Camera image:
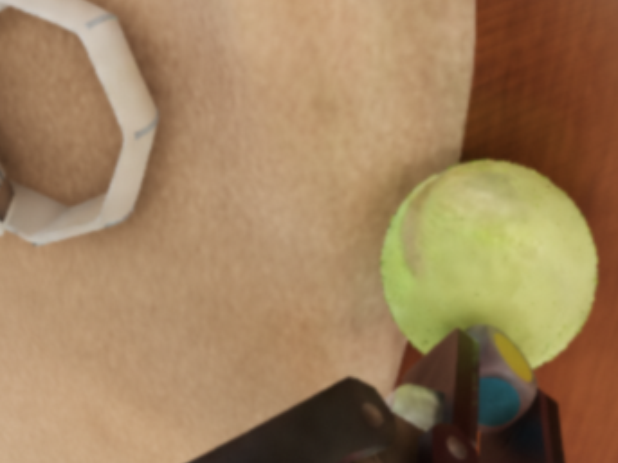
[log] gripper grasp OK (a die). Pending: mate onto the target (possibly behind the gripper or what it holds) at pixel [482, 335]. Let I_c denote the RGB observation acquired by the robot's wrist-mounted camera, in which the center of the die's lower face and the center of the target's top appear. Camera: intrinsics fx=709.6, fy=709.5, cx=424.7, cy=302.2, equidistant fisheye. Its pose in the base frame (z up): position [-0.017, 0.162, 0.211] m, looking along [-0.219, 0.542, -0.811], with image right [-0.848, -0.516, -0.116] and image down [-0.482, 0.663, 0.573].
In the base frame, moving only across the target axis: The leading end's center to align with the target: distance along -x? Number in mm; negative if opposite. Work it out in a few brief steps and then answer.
Move right ≈ -0.4 mm, along [-0.86, -0.51, 0.00]
Move to the far side ≈ -4.7 mm, along [-0.51, 0.86, 0.00]
x: -0.4 × -0.86 + -4.7 × -0.51 = 2.7 mm
Answer: -2.7
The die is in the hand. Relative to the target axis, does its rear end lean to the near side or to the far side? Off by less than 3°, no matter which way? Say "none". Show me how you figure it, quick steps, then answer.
If it were straight, the die would be seen about 39° from end-on
It's seen about 34° from end-on
Its rear end leans 39 - 34 = 5° to the near side, so its leading end points to the far side
Answer: near side
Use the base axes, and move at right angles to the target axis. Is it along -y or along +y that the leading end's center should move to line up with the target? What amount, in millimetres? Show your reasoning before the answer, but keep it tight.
Move right ≈ -0.4 mm, along [-0.86, -0.51, 0.00]
Move to the far side ≈ -4.7 mm, along [-0.51, 0.86, 0.00]
y: -0.4 × -0.51 + -4.7 × 0.86 = -3.8 mm
Answer: -y, 3.8 mm
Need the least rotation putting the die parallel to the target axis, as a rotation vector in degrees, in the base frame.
[-8, 2, 0]
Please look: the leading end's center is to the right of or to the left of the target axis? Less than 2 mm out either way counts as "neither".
neither
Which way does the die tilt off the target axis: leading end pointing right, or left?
left
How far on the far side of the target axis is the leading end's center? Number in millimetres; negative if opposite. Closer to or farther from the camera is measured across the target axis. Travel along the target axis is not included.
4.7
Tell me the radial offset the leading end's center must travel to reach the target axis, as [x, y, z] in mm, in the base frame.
[2.7, -3.8, 0.0]
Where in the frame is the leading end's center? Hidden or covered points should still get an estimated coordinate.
(482, 356)
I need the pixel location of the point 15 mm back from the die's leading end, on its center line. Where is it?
(484, 391)
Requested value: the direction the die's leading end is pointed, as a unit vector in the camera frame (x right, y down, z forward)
[0.02, -0.50, 0.87]
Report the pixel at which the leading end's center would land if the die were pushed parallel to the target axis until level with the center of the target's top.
(482, 349)
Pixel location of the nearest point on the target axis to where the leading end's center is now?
(481, 342)
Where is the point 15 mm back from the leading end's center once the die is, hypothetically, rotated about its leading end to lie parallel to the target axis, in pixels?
(478, 395)
